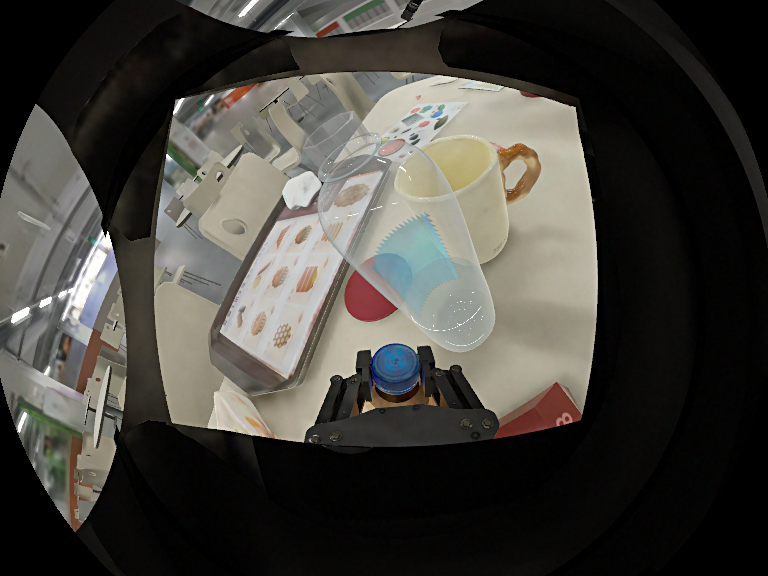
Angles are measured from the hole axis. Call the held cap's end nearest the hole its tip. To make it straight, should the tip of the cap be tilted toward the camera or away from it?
The tip should be tilted 5° away from the camera.
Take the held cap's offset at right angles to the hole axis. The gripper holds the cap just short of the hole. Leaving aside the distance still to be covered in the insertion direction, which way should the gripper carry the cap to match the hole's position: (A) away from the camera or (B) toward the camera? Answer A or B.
B
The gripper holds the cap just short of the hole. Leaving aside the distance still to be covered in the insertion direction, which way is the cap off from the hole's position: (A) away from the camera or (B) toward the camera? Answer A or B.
A
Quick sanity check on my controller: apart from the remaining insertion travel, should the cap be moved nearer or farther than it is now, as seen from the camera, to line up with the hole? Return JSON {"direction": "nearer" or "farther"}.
{"direction": "nearer"}
